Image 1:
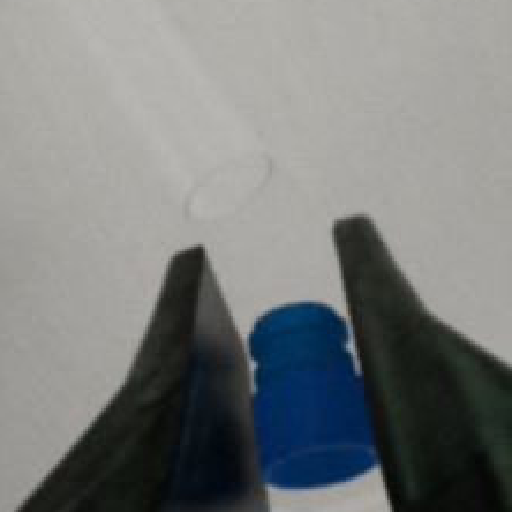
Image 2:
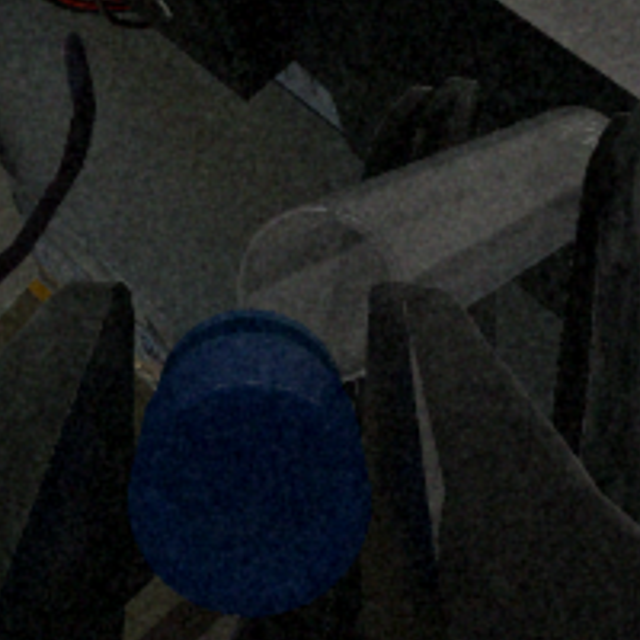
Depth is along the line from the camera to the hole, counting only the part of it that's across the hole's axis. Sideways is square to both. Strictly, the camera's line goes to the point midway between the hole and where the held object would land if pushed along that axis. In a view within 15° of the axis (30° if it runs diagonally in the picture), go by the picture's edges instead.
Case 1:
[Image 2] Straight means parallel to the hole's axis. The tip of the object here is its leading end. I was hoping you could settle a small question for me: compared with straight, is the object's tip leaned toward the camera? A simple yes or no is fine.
No
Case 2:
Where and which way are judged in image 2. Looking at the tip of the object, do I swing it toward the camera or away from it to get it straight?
Toward
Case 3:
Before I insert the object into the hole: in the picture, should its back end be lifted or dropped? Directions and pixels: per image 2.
Lifted
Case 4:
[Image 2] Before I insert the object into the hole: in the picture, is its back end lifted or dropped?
Dropped
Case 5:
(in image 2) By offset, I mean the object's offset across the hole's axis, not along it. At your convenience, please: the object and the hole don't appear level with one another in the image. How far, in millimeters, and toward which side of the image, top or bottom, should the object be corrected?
Toward the top, 3 mm
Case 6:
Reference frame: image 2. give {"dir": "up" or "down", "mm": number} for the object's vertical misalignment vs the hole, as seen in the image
{"dir": "down", "mm": 3}
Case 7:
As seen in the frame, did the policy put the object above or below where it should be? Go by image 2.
Below
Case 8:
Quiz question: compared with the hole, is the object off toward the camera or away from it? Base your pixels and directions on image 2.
Toward it
